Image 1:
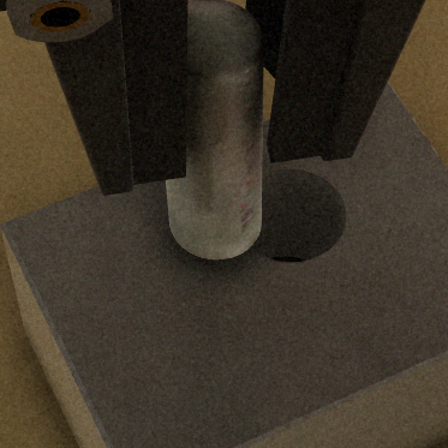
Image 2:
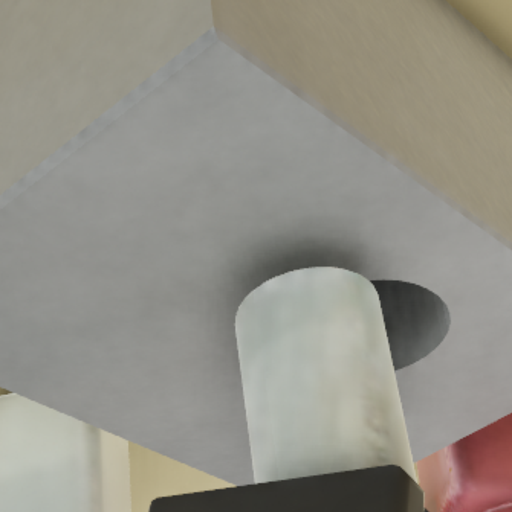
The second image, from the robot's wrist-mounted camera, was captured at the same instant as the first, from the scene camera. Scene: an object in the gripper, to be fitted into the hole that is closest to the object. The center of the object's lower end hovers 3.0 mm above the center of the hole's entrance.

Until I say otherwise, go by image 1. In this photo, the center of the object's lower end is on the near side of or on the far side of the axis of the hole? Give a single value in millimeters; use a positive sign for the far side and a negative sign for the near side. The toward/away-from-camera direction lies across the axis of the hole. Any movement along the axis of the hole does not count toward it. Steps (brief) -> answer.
Image 1: leading end at [215, 226], hole at [290, 214]
Image 2: leading end at [305, 301], hole at [368, 331]
Let g be the gap along the axis, d the offset away from image 1's camera, and s the offset to the right in image 1
s ≈ -12.2 mm
In image 1 it looks -2.8 mm out along the axis: 0.54 g + 0.84 d + 0.04 s = -2.8
In image 2 it looks -4.1 mm out along the axis: 0.83 g - 0.06 d + 0.56 s = -4.1
Solving: g = 3.0 mm, d = -4.7 mm
Answer: -4.7
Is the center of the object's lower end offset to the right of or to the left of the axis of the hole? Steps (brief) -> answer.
Leading end at [215, 226], hole at [290, 214]
Gap along the axis ≈ 3.0 mm
Pushed straight in, it lands at [215, 235]
Its miss has a component of 74.3 px left
Scale that way ≈ 6.08 px/mm
Offset = 74.3 / 6.08 = 12.2 mm
Answer: left
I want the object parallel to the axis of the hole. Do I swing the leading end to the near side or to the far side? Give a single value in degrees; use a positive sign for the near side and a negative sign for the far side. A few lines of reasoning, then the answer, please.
Leading end at [215, 226]
30 mm back along its center line: [215, 111]
If it were straight, that would be at [214, 115]
The difference has a component of 4.6 px to the far side
At about 5.56 px/mm, that's 4.6 / 5.56 = 0.8 mm
Its tail end leans asin(0.8 / 30) = 2° that way, so its leading end points to the near side
Answer: -2
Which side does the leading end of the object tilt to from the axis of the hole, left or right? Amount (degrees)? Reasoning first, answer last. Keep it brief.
Leading end at [215, 226]
30 mm back along its center line: [215, 111]
If it were straight, that would be at [214, 115]
The difference has a component of 0.1 px right
At about 6.9 px/mm, that's 0.1 / 6.9 = 0.0 mm
Its tail end leans asin(0.0 / 30) = 0° that way
Answer: 0°
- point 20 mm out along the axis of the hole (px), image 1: [295, 144]
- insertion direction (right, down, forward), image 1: [-0.03, 0.53, 0.85]
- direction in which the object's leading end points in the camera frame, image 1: [-0.03, 0.55, 0.83]
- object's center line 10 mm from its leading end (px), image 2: [319, 382]
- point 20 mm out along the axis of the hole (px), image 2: [396, 489]
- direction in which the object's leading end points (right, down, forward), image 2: [-0.15, -0.81, 0.56]
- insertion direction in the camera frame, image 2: [-0.12, -0.82, 0.56]
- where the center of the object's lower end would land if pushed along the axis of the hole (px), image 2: [301, 278]
